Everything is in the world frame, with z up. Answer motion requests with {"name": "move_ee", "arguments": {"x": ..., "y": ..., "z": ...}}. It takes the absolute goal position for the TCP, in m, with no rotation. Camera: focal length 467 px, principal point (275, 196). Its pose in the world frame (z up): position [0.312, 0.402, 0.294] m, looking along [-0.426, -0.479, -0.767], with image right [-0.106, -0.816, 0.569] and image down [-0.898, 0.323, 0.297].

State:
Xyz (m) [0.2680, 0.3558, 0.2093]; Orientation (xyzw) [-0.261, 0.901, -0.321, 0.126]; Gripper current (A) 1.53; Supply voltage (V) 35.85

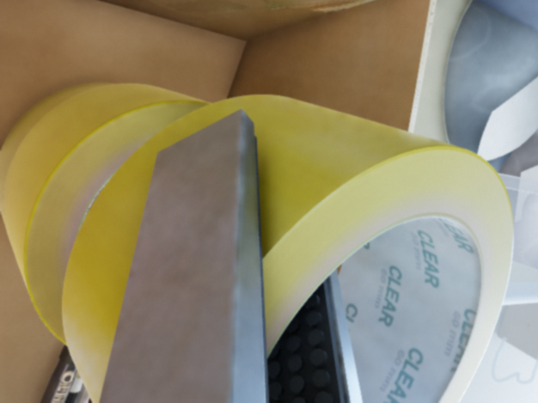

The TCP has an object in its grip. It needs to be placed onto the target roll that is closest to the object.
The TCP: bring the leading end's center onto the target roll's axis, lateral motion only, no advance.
{"name": "move_ee", "arguments": {"x": 0.2585, "y": 0.3593, "z": 0.2093}}
